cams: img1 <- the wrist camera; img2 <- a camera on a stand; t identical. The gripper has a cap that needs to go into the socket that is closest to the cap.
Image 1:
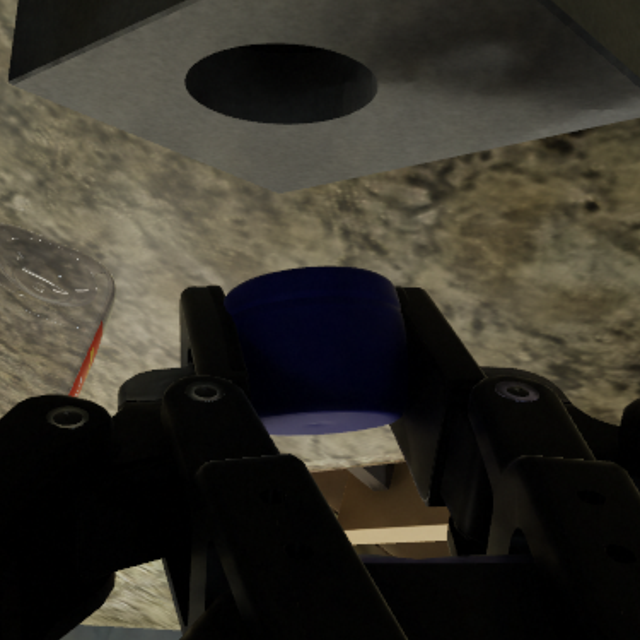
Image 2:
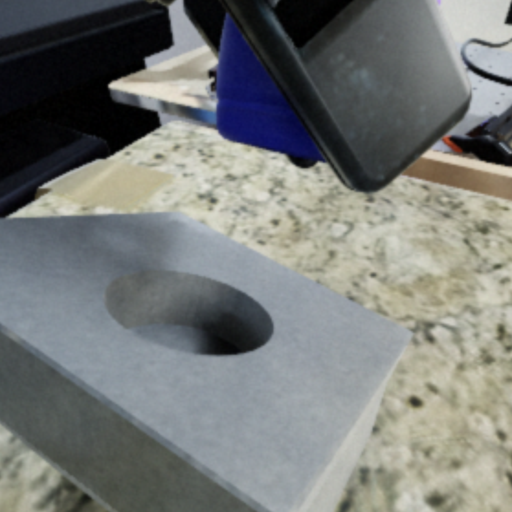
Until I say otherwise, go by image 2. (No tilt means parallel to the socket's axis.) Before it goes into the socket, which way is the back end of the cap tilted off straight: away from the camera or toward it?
The back end is tilted 6° away from the camera.
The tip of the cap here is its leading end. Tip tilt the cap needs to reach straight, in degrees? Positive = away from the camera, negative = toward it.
+6°
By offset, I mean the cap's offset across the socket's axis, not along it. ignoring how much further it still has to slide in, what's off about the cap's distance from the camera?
it's too far
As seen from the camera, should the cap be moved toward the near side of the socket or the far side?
near
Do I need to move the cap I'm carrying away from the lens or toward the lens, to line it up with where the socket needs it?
I need to move it toward the lens.
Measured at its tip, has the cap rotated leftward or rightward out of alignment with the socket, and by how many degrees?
Rightward, 8°
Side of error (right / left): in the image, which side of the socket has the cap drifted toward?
Right
